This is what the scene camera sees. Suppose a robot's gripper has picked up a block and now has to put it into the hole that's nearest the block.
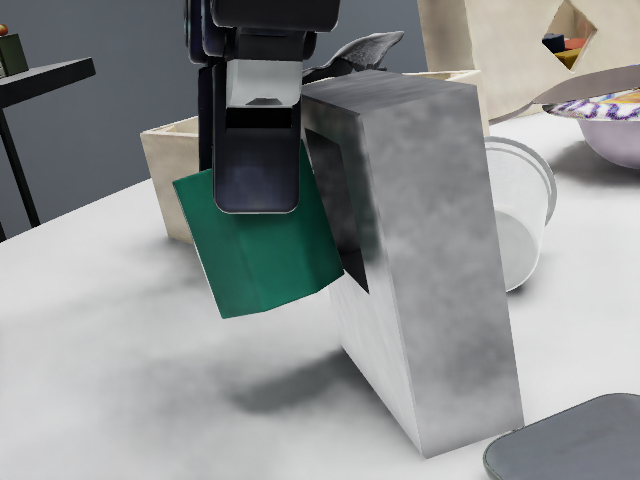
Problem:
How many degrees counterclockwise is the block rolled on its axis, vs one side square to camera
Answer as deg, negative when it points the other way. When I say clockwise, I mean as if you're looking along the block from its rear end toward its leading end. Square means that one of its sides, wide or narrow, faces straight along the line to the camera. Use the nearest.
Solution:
-5
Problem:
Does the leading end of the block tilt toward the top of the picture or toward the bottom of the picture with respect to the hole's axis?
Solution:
up
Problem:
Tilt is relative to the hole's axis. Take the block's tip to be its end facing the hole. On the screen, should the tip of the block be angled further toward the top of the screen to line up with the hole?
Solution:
No
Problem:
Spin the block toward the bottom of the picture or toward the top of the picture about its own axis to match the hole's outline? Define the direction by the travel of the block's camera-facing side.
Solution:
down
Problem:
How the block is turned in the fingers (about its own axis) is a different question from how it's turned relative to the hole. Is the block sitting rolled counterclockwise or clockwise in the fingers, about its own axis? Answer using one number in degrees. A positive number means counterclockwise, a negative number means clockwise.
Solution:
6
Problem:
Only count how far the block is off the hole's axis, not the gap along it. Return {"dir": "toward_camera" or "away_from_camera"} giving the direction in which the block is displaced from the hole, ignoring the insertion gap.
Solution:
{"dir": "away_from_camera"}
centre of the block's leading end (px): (319, 206)
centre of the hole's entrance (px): (335, 206)
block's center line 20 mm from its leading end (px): (253, 228)
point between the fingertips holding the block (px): (243, 203)
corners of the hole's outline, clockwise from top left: (303, 126), (339, 144), (370, 295), (331, 256)
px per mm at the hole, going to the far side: 0.8
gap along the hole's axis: 2.6 mm
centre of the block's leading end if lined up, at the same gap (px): (326, 209)
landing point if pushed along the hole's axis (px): (327, 203)
